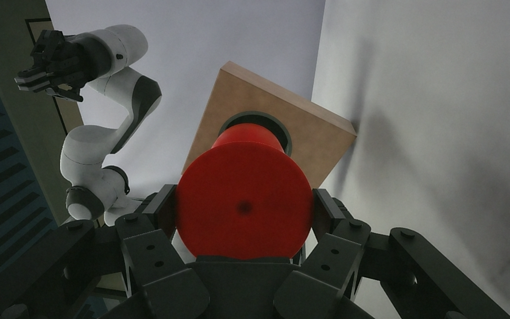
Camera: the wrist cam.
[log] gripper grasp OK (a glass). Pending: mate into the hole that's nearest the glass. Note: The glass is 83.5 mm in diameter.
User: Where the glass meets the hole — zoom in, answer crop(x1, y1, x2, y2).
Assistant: crop(130, 9, 440, 319)
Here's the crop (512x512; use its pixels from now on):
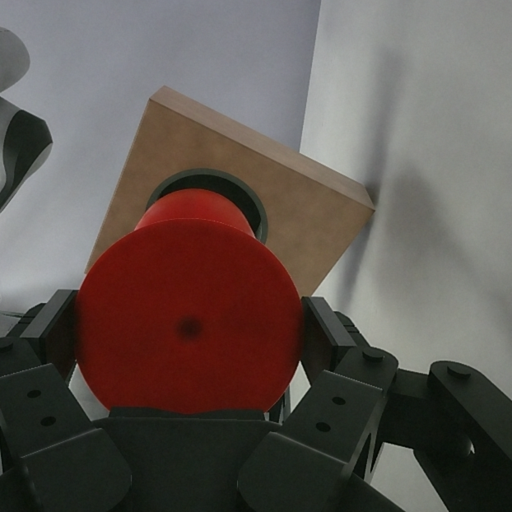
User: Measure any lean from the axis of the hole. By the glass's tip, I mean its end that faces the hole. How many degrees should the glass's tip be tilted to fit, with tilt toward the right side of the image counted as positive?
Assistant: 2°
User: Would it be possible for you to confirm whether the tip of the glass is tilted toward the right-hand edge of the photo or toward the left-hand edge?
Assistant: It is tilted toward the left-hand edge.
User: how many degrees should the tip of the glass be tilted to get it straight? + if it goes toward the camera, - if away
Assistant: +22°
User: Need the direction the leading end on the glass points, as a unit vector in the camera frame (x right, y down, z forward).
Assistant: [-0.02, -0.16, 0.99]
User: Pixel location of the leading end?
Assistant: [193, 249]
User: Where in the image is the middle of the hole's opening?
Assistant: [205, 227]
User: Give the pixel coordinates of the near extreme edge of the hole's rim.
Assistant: [220, 176]
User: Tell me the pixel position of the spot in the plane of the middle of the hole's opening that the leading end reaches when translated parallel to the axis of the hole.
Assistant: [200, 228]
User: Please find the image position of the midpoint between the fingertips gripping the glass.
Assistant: [191, 316]
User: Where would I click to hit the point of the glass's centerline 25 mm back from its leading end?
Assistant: [193, 255]
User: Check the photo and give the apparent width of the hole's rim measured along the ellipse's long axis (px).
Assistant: 112
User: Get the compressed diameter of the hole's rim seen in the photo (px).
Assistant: 99
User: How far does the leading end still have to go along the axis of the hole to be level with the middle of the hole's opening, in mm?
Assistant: 32.1 mm
